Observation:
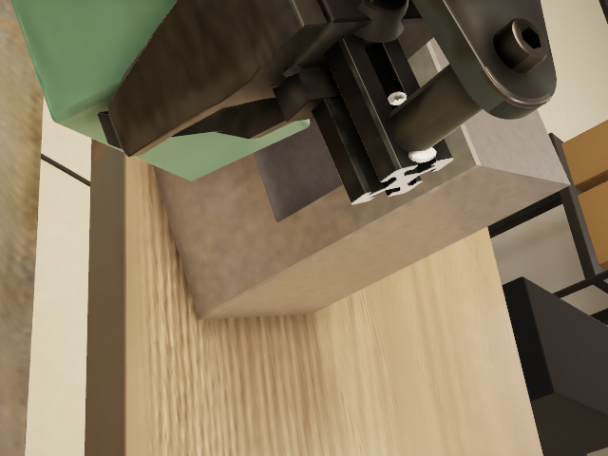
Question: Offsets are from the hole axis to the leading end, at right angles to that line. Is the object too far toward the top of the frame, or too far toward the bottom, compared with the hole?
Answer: Too far toward the top

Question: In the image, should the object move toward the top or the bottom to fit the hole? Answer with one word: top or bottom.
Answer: bottom

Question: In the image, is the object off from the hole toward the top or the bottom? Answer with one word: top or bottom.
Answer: top

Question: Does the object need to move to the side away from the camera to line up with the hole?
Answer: No

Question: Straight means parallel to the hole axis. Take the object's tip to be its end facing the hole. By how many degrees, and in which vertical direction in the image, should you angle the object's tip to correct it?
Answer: 9° up

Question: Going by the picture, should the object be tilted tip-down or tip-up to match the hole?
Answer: tip-up

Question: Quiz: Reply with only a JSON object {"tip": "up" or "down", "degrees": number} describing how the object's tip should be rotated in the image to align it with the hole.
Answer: {"tip": "up", "degrees": 9}

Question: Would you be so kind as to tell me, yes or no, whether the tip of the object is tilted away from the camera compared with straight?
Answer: Yes

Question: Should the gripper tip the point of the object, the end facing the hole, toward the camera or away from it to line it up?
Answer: Toward the camera
